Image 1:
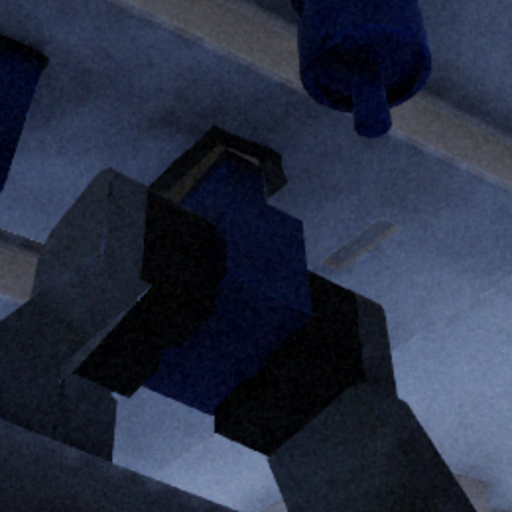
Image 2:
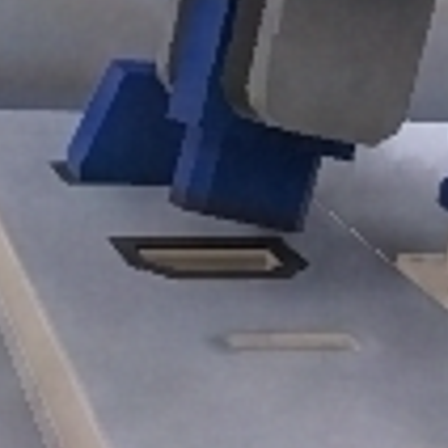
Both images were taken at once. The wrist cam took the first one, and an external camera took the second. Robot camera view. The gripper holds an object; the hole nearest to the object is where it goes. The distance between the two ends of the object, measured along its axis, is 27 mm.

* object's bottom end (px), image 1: [215, 200]
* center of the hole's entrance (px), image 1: [212, 189]
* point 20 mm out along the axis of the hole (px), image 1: [213, 313]
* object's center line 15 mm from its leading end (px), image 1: [216, 278]
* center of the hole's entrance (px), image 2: [213, 256]
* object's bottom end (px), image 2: [237, 219]
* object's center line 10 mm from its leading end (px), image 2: [256, 142]
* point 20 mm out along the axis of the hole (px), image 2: [231, 101]
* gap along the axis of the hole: 4.4 mm
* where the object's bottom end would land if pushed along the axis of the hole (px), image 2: [233, 252]
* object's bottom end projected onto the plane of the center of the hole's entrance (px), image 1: [215, 174]
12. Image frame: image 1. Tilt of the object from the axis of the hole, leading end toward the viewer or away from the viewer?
away
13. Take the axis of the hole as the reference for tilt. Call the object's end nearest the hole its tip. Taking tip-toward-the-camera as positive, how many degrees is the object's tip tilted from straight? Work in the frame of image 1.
-13 degrees
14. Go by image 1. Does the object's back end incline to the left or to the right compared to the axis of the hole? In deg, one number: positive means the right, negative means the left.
0
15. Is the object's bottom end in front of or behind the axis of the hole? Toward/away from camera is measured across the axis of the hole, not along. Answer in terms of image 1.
in front
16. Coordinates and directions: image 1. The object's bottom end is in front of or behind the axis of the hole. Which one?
in front
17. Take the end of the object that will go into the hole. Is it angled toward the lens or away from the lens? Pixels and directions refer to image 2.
Toward the lens
